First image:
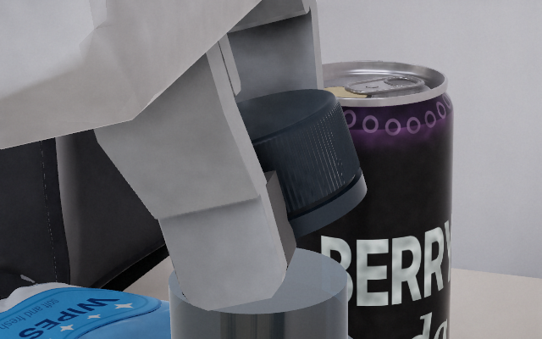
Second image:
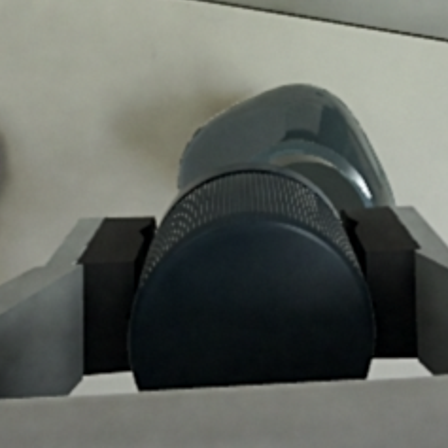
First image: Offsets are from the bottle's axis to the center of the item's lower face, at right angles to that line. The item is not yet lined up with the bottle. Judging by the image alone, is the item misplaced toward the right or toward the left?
Toward the right
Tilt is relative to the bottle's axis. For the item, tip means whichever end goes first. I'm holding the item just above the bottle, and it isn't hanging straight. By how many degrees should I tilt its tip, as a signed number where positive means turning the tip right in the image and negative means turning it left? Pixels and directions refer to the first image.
-15°
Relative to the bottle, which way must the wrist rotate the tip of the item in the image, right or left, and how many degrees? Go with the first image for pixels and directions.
Left, 15 degrees
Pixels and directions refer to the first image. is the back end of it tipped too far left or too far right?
left
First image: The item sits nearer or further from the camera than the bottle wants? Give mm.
Further, 13.0 mm.
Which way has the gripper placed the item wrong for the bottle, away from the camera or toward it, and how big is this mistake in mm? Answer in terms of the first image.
Away from the camera, 13.0 mm.
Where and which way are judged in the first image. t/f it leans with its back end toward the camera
false
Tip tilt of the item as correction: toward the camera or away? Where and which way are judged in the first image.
As correction, the tip should be tilted 3° away from the camera.
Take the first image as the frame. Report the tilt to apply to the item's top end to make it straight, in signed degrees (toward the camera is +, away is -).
+3°
